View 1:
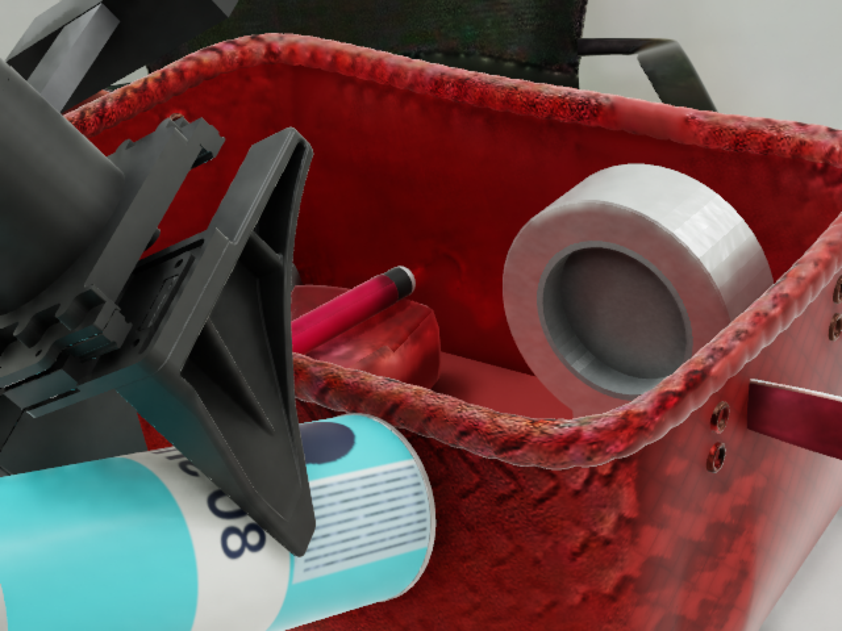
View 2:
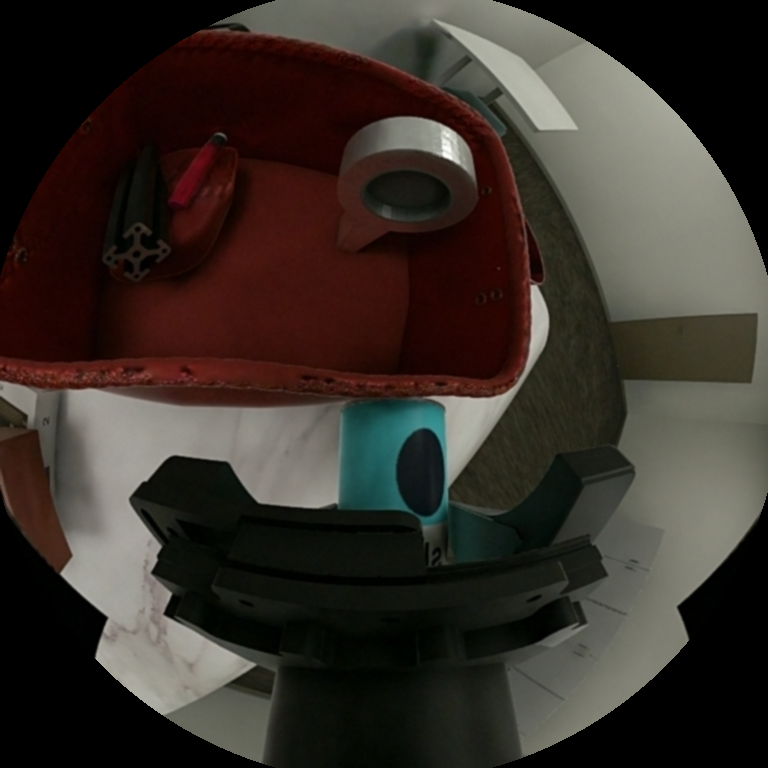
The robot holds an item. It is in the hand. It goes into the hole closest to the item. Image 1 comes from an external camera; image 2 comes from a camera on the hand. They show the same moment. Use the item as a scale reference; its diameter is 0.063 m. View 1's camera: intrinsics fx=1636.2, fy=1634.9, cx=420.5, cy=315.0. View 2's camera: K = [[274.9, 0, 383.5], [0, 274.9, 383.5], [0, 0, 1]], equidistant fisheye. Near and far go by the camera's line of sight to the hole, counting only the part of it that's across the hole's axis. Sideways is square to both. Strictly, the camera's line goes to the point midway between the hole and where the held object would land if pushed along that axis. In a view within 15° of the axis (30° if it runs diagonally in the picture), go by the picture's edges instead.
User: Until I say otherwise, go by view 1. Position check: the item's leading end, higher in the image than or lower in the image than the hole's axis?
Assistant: higher
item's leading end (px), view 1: (365, 506)
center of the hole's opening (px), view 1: (612, 322)
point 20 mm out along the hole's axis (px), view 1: (587, 344)
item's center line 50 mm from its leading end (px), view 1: (253, 533)
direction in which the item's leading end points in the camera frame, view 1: [0.67, -0.08, 0.74]
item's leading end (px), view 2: (393, 411)
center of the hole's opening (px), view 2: (407, 198)
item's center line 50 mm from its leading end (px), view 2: (393, 495)
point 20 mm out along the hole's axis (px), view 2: (406, 219)
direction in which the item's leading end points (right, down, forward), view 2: [0.01, -0.94, 0.35]
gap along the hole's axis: 154.8 mm
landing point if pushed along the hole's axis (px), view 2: (402, 192)
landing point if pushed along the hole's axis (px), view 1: (597, 308)
